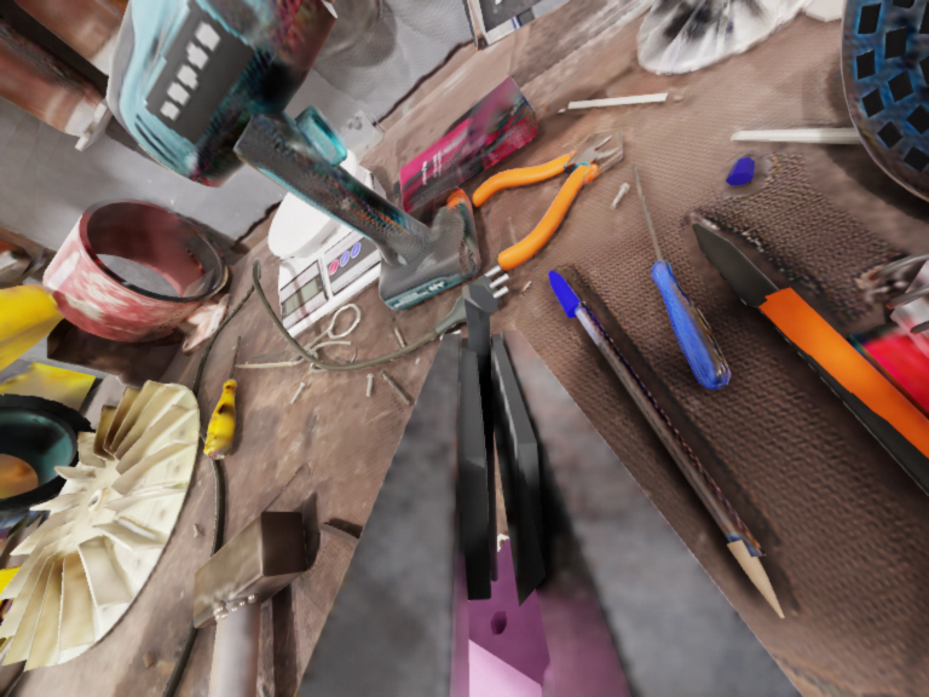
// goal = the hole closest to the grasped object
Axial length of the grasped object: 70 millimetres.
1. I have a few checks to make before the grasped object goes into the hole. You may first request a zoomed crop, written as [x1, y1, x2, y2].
[390, 430, 630, 670]
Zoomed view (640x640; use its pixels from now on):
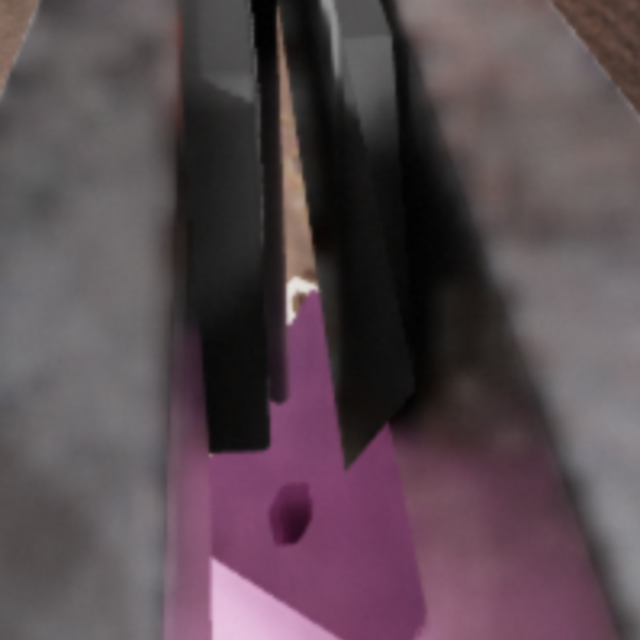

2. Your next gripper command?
Shift the grasped object 1.6 mm closer to the camera. Then slide it straight in.
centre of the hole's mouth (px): (291, 511)
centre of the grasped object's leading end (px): (283, 399)
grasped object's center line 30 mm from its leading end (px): (261, 105)
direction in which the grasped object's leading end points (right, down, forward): [0.08, 0.97, 0.23]
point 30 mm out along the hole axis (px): (274, 223)
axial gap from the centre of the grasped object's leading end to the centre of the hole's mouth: 10.5 mm
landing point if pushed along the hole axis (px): (289, 494)
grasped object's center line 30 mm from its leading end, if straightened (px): (266, 98)
